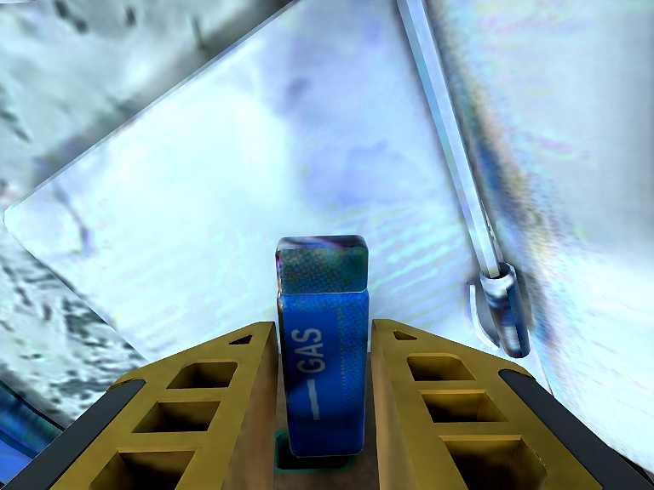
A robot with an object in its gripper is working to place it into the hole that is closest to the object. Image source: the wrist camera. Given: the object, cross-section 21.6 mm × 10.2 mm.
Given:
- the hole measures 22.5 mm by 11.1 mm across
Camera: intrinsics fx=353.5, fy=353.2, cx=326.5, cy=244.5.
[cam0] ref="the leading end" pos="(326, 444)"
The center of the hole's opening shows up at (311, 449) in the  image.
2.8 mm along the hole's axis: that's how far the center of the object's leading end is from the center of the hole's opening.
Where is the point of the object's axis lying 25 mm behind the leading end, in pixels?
(325, 382)

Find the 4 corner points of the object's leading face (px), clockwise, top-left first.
(292, 432), (359, 429), (363, 458), (291, 461)

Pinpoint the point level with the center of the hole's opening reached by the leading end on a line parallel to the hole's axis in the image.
(326, 449)

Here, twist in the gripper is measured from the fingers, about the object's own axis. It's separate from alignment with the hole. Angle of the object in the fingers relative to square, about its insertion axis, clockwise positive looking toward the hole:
-2°

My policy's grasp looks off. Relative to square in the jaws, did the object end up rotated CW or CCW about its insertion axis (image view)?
CCW

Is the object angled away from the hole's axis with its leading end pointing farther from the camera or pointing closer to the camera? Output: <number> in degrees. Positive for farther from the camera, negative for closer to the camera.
-6

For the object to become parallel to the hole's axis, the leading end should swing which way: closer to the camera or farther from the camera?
farther

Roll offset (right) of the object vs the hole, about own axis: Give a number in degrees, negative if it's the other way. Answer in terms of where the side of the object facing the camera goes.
1
